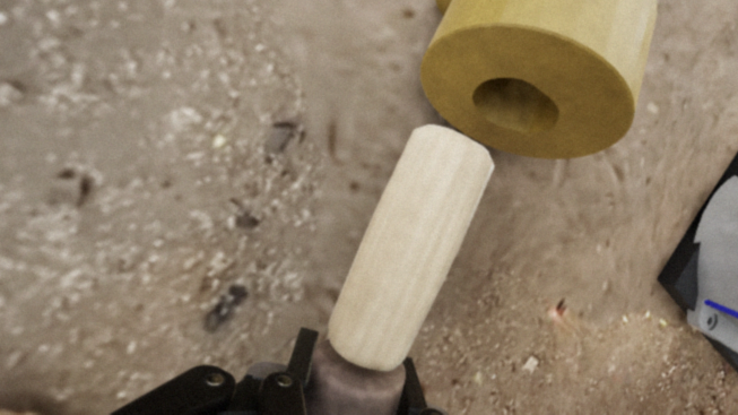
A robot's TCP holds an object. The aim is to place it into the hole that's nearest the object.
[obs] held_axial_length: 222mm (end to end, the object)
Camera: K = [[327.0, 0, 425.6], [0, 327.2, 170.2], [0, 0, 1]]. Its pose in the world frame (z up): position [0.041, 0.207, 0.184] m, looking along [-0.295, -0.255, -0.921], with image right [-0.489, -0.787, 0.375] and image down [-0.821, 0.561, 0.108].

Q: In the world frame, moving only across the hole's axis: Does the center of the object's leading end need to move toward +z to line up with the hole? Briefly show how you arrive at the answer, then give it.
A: Move to the right ≈ 19.4 mm, along [-0.72, -0.49, 0.49]
Move further from the camera ≈ 7.2 mm, along [-0.54, -0.05, -0.84]
z: 19.4 × 0.49 + 7.2 × -0.84 = 3.5 mm
Answer: yes
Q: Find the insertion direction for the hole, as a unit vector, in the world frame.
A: [0.44, -0.87, -0.24]
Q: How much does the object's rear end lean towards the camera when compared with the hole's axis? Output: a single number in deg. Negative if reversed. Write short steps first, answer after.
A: If it were straight, the object would be seen about 65° from end-on
It's seen about 79° from end-on
Its rear end leans 79 - 65 = 14° further from the camera, so its leading end points nearer to the camera
Answer: -14
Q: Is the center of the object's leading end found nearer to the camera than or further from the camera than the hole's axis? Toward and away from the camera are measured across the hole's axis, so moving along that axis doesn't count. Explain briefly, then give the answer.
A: Leading end at [454, 138], hole at [514, 107]
Gap along the axis ≈ 28.4 mm
Pushed straight in, it lands at [477, 84]
Its miss has a component of 9.2 px nearer to the camera
Scale that way ≈ 1.28 px/mm
Offset = 9.2 / 1.28 = 7.2 mm
Answer: nearer
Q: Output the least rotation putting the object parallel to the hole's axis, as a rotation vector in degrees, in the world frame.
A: [10, 7, -7]
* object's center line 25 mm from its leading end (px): [432, 193]
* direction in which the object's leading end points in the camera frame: [0.37, -0.93, 0.07]
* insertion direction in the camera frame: [0.38, -0.87, 0.31]
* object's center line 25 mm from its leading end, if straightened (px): [432, 190]
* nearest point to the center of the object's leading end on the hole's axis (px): [494, 160]
